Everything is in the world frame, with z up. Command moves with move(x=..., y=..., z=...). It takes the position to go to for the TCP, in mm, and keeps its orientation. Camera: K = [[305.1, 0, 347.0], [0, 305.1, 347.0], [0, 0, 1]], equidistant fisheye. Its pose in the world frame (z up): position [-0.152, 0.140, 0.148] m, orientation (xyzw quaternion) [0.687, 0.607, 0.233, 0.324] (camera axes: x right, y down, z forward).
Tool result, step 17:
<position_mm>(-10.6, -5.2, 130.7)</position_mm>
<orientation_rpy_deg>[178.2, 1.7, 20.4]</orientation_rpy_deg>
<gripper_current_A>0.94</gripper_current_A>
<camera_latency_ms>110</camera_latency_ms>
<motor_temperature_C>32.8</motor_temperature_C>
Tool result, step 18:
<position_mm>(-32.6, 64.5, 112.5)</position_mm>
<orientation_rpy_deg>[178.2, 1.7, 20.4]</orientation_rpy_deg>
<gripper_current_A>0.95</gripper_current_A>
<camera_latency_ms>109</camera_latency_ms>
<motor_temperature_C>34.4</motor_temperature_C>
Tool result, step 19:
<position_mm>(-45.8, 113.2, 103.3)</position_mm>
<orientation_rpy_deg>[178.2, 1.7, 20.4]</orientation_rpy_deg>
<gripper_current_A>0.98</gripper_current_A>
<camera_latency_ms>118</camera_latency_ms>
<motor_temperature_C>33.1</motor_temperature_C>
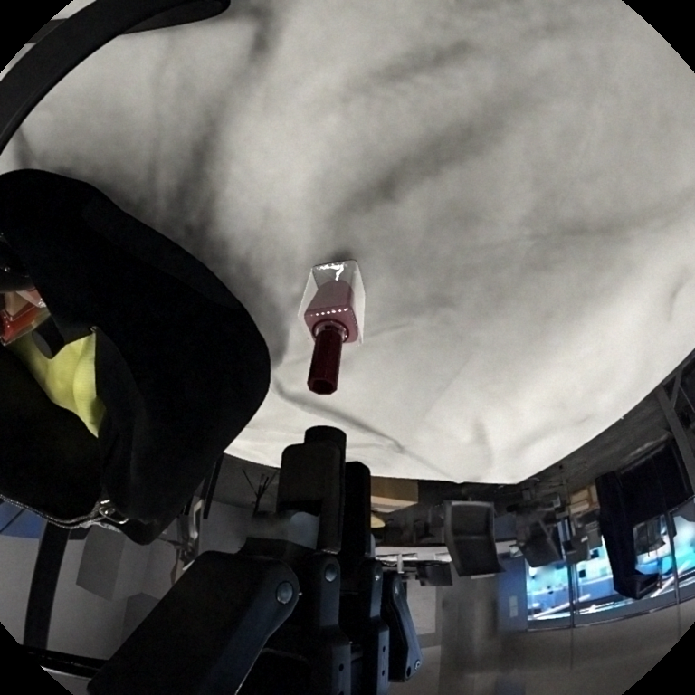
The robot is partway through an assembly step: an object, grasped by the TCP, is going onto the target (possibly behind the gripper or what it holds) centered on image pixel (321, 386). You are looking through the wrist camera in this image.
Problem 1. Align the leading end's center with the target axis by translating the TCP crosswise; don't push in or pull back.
move(x=-54.5, y=111.4, z=103.3)

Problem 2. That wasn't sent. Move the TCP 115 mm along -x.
move(x=-160.8, y=113.2, z=103.3)
